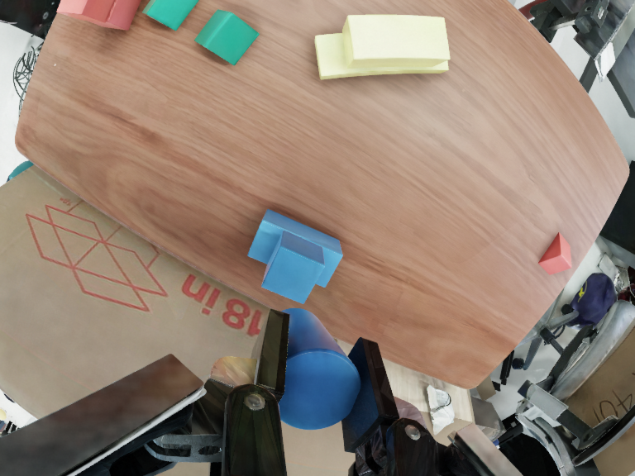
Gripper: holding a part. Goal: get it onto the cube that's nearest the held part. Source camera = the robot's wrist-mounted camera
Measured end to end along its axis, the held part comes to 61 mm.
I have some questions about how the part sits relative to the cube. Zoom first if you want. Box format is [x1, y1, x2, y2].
[110, 136, 450, 476]
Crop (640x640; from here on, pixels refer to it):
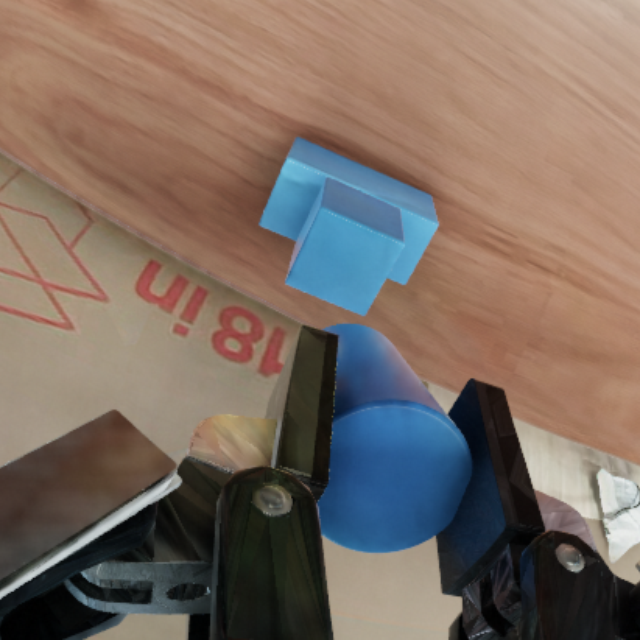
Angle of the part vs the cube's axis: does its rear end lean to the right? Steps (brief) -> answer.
Leading end at (347, 377)
50 mm back along its center line: (376, 456)
If it were straight, that would be at (340, 531)
The difference has a component of 30.0 px to the right
At about 5.33 px/mm, that's 30.0 / 5.33 = 5.6 mm
Its rear end leans asin(5.6 / 50) = 6° that way, so its leading end points to the left
Answer: Yes
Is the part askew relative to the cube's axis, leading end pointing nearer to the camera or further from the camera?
Further
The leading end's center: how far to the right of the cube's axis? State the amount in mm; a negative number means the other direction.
3.4
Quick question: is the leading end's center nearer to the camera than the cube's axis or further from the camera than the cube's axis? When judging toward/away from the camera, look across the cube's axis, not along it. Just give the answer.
Further
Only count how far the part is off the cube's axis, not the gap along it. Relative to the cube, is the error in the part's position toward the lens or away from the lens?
Away from the lens
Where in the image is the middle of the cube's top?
(343, 265)
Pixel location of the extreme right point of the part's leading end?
(402, 378)
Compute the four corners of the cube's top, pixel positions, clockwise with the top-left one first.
(320, 206), (406, 244), (364, 318), (283, 284)
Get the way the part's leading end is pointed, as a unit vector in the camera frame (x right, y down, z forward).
[-0.18, 0.02, 0.98]
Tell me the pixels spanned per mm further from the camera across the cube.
2.8
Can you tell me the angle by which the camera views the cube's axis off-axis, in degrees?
28°
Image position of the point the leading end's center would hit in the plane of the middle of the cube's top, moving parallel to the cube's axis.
(351, 297)
